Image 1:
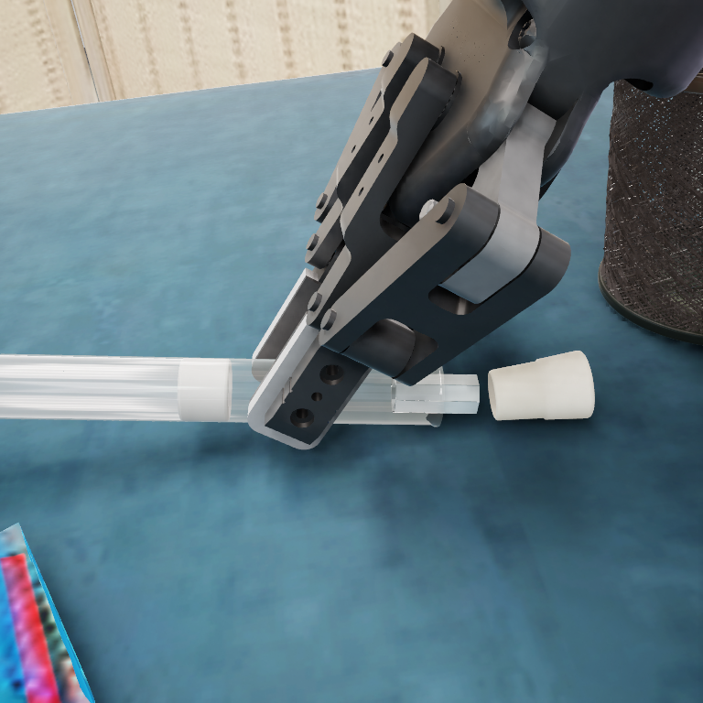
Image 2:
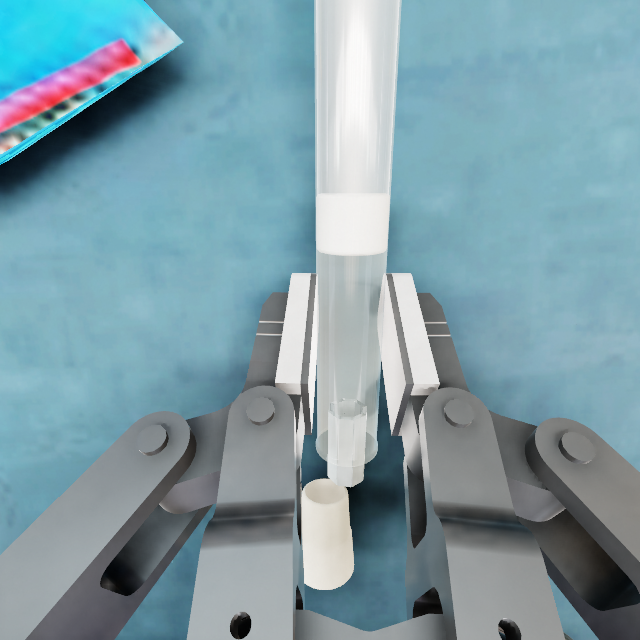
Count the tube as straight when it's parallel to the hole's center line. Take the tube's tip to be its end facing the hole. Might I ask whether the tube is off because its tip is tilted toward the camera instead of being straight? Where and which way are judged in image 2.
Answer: No
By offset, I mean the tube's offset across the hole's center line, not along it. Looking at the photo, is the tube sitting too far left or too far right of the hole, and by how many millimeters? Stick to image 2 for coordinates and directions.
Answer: Too far right, 6.7 mm
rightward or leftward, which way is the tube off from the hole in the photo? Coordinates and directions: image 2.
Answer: rightward
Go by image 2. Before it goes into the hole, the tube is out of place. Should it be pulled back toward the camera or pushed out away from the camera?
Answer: Pulled back
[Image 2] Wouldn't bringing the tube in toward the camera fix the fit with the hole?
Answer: Yes
